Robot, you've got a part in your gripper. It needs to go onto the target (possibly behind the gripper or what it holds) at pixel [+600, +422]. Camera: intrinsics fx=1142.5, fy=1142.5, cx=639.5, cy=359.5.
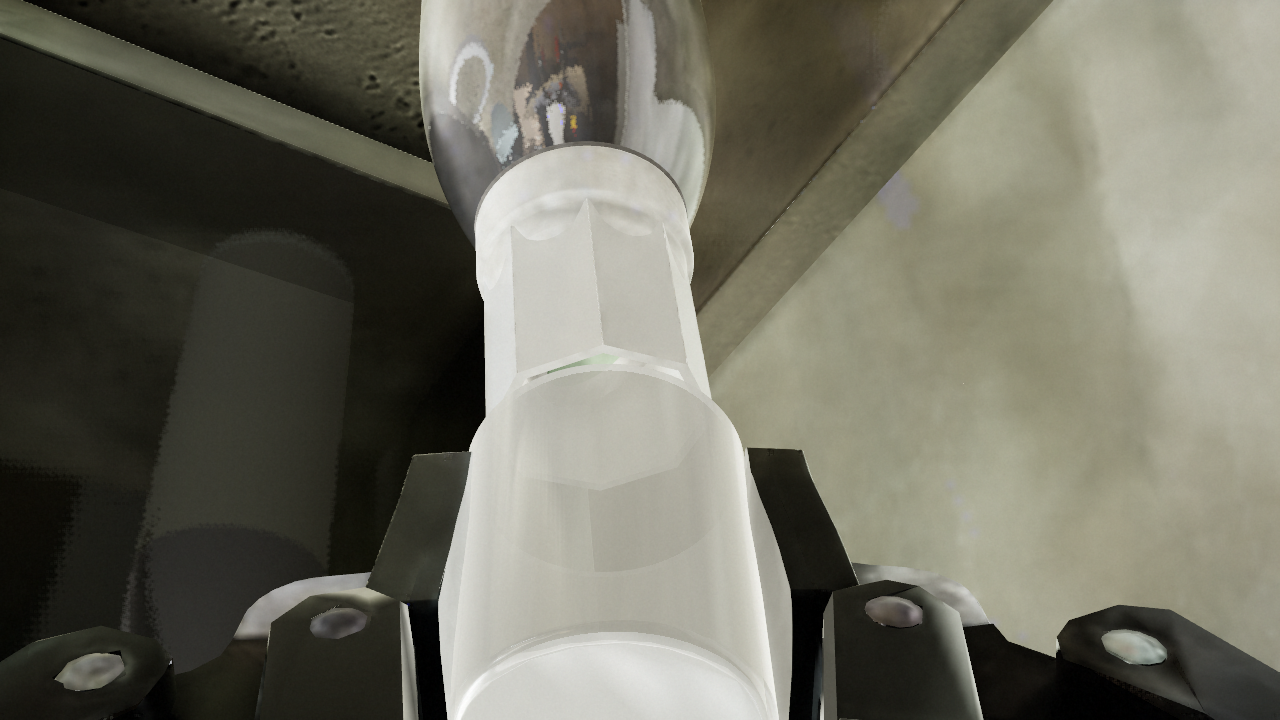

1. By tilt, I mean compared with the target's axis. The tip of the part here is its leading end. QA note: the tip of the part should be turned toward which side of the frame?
Left

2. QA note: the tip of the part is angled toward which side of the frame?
Right

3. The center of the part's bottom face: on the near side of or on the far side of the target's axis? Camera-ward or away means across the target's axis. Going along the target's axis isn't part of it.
Far side

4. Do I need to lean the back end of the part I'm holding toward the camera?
No.

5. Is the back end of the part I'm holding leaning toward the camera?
Yes.
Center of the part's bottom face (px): [606, 477]
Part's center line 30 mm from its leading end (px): [611, 661]
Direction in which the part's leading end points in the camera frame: [-0.04, -0.57, 0.82]
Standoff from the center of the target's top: 7.8 mm
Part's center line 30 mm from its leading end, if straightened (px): [628, 695]
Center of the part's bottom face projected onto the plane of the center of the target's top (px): [601, 430]
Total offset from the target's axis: 1.7 mm
